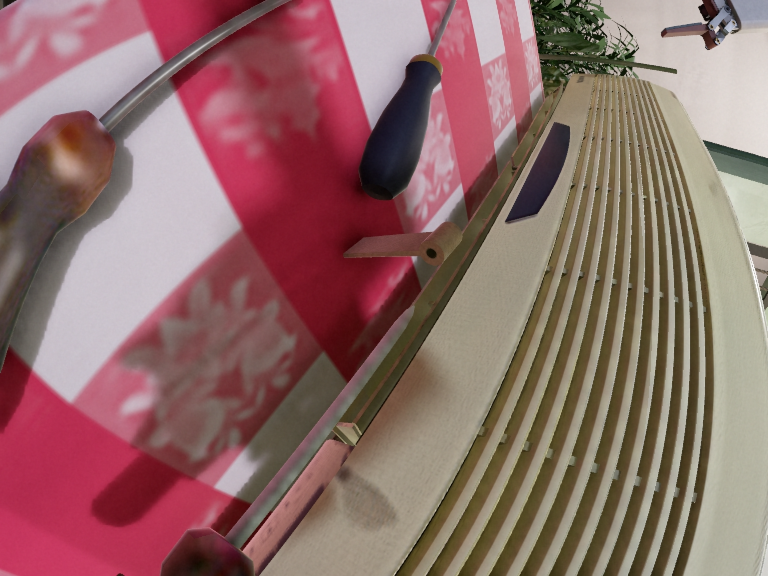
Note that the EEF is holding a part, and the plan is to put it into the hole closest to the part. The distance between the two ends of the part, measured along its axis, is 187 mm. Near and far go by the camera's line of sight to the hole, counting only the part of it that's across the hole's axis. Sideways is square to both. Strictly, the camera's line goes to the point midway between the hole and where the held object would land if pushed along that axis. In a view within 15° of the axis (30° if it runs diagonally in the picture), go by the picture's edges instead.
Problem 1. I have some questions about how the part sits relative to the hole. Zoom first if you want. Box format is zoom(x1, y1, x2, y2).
zoom(330, 210, 490, 370)
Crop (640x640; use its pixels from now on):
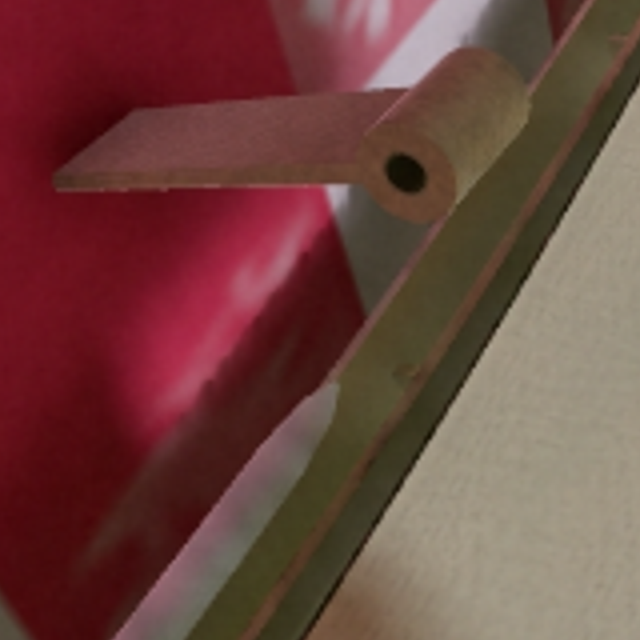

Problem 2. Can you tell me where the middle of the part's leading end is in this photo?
(336, 384)

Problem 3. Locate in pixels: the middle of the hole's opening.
(405, 173)

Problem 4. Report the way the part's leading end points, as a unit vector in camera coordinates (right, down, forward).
[0.47, -0.53, 0.70]

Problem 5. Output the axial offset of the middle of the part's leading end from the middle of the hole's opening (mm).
28 mm

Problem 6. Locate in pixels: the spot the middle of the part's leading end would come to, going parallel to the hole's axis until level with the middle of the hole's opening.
(463, 234)

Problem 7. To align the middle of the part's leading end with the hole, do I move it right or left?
left

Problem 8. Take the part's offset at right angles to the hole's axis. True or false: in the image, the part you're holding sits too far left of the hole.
False

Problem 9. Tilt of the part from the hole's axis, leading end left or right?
left

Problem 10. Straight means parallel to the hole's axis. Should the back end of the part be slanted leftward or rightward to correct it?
It should be slanted leftward.

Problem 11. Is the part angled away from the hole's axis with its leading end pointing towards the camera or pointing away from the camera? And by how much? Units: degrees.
away, 6 degrees

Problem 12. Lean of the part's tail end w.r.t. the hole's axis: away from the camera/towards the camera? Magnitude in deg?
towards, 6 degrees
